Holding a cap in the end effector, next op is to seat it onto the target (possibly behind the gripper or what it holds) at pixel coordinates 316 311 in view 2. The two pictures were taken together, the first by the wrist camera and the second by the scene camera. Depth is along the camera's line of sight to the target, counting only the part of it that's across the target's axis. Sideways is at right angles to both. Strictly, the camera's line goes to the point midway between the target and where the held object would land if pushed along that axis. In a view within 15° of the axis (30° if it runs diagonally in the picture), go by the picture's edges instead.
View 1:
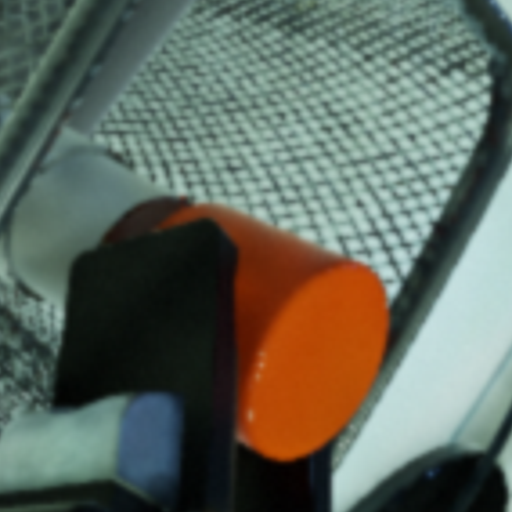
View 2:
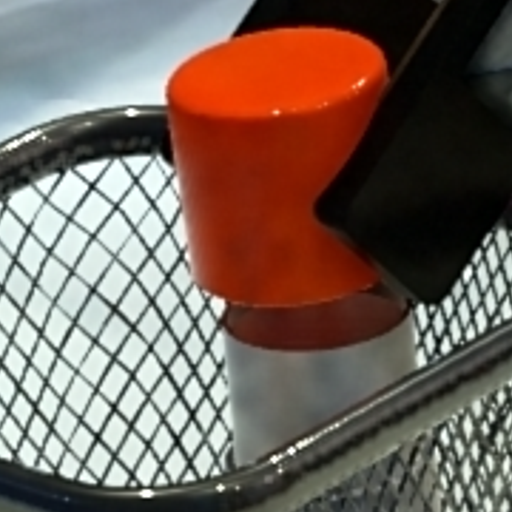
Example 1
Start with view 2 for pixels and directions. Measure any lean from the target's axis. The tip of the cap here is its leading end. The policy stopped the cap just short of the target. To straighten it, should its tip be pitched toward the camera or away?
Its tip should be pitched toward the camera.
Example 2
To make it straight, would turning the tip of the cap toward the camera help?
Yes
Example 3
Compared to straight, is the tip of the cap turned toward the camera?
No
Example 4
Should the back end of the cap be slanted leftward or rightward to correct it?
It should be slanted rightward.
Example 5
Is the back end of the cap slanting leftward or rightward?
It slants leftward.
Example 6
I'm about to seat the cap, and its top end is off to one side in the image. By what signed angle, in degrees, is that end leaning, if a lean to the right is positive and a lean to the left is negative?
-3°
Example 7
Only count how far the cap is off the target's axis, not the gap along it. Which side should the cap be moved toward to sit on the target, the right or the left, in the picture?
right
